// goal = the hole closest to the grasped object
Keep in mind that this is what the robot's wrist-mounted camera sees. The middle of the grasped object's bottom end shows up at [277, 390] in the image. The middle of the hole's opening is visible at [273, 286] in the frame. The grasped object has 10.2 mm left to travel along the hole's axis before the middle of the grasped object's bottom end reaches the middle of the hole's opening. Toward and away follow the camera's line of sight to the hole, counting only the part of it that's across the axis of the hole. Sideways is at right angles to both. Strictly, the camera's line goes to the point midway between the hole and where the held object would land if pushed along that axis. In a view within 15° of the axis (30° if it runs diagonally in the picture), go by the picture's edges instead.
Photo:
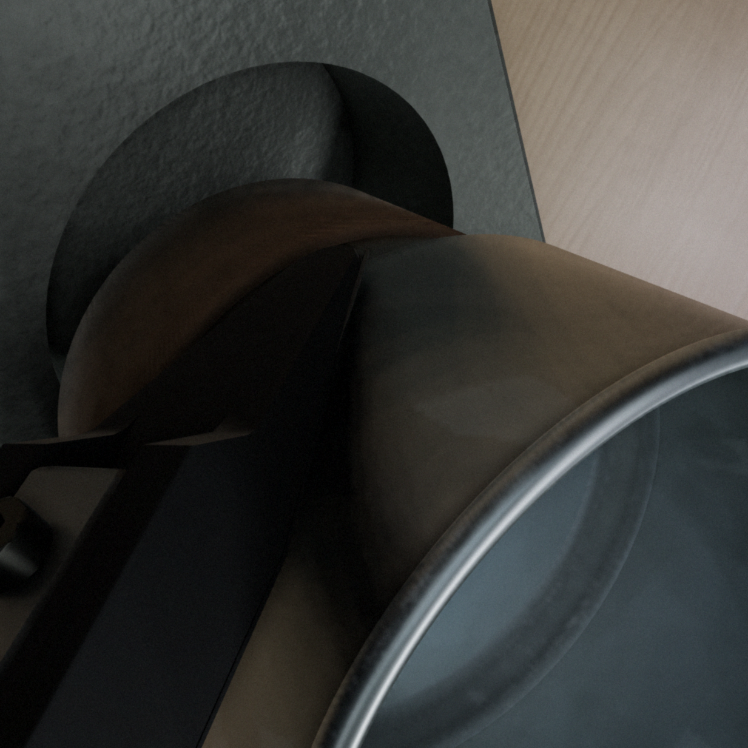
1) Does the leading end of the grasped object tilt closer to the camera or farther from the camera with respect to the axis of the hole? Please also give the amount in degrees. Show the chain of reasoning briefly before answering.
Leading end at [277, 390]
50 mm back along its center line: [459, 550]
If it were straight, that would be at [469, 604]
The difference has a component of 38.1 px closer to the camera
At about 4.13 px/mm, that's 38.1 / 4.13 = 9.2 mm
Its tail end leans asin(9.2 / 50) = 11° that way, so its leading end points farther from the camera
=> farther, 11°
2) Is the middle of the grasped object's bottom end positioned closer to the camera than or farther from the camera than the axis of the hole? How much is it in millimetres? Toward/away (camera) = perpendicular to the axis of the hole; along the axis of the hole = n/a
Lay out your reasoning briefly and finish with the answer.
Leading end at [277, 390], hole at [273, 286]
Gap along the axis ≈ 10.2 mm
Pushed straight in, it lands at [247, 358]
Its miss has a component of 34.1 px farther from the camera
Scale that way ≈ 4.62 px/mm
Offset = 34.1 / 4.62 = 7.4 mm
=> farther, 7.4 mm
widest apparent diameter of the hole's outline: 453 px
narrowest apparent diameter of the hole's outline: 354 px
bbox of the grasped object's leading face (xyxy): [56, 177, 452, 579]
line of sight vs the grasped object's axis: 34°
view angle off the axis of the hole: 40°
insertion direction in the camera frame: [-0.55, -0.51, 0.66]
